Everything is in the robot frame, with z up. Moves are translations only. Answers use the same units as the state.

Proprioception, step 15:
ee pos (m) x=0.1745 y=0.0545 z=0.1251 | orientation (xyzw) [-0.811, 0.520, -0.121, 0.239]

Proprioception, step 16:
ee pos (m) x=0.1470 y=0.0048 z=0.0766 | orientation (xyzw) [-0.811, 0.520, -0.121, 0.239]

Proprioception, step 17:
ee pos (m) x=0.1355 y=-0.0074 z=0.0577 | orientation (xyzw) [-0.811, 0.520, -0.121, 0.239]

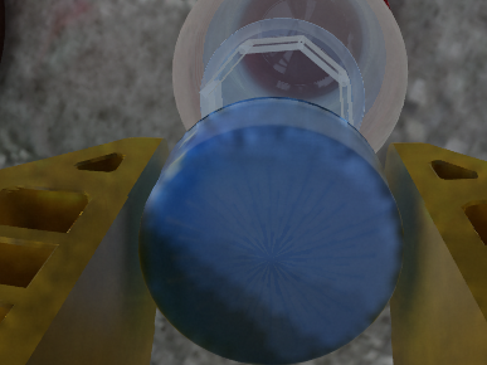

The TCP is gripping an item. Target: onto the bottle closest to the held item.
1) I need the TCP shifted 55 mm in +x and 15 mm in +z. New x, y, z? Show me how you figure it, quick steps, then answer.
Now at x=0.1355 y=-0.0074 z=0.0577
Move by x=0.0550 y=0.0000 z=0.0150
x: 0.1355 + 0.0550 = 0.1905
y: -0.0074 + 0.0000 = -0.0074
z: 0.0577 + 0.0150 = 0.0727
=> x=0.1905 y=-0.0074 z=0.0727
